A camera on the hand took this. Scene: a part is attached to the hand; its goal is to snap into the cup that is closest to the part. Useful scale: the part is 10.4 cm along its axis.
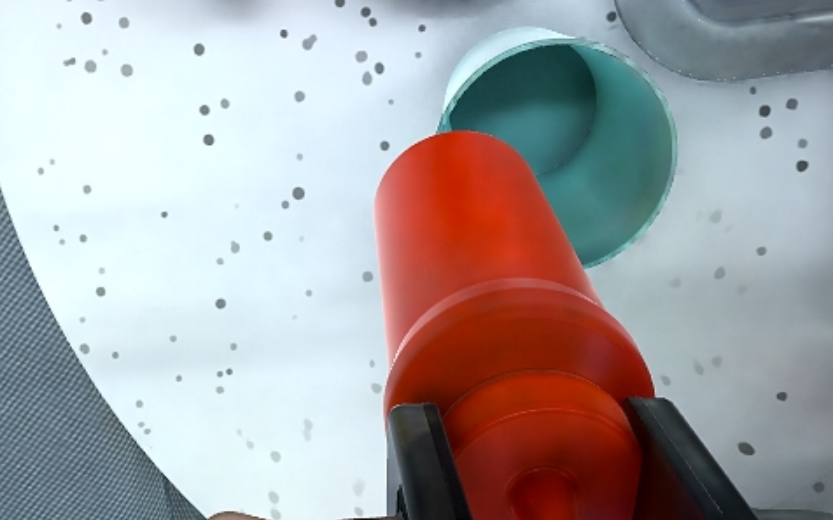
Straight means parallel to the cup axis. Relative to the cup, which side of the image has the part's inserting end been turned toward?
Left

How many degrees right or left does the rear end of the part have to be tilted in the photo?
5° left.

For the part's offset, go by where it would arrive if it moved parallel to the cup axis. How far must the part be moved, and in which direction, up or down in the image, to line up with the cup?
5.2 mm up

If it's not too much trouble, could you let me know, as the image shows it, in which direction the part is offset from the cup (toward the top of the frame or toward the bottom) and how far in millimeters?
Toward the bottom of the frame, 5.2 mm

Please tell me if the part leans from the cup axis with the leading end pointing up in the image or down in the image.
Up

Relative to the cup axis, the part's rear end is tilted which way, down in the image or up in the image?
Down
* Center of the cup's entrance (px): [553, 161]
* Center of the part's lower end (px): [454, 204]
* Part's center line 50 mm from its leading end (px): [494, 337]
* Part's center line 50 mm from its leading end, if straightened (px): [469, 284]
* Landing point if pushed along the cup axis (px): [450, 184]
